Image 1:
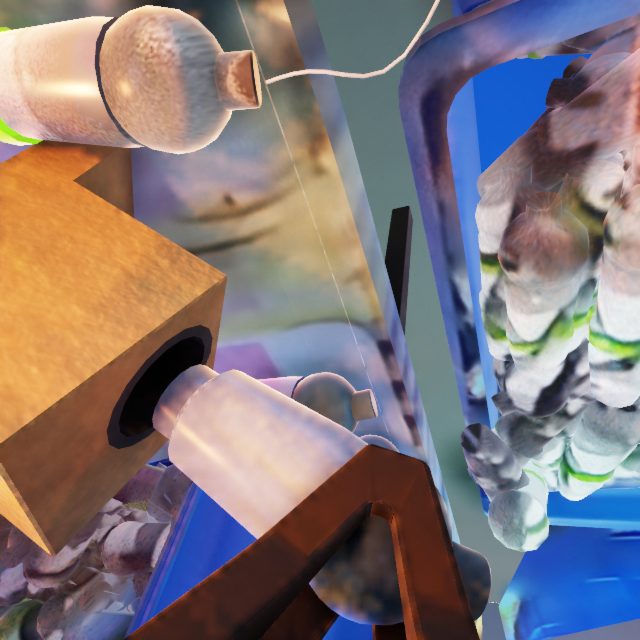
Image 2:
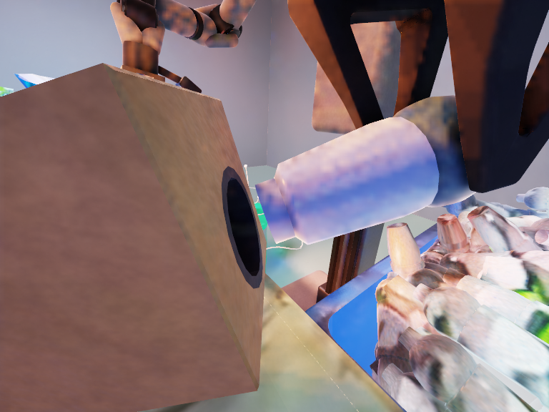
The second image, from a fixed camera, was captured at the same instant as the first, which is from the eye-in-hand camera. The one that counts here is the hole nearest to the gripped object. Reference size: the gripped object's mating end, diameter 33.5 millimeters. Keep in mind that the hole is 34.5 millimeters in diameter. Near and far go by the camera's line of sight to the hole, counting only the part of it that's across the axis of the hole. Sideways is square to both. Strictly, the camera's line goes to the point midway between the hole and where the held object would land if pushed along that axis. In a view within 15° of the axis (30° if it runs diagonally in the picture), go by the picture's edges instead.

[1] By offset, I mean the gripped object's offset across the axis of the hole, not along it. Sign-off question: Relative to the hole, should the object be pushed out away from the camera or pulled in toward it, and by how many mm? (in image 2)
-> In toward the camera, 2.0 mm
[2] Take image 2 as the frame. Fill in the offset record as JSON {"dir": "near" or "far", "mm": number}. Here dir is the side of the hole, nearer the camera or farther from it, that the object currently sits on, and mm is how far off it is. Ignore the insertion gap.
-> {"dir": "far", "mm": 2.0}
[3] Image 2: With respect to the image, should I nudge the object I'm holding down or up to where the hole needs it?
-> down
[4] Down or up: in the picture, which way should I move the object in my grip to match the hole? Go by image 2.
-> down
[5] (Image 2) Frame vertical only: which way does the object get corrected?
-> Toward the bottom
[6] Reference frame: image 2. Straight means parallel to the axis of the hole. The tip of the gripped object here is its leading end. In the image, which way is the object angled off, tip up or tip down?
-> Tip down
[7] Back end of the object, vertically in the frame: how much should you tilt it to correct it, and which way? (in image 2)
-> 6°, down
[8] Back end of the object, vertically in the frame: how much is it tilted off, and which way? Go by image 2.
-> 6°, up
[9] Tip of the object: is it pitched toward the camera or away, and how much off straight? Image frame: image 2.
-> Toward, 5°
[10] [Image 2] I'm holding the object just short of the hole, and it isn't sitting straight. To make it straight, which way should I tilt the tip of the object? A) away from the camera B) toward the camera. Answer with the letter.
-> A
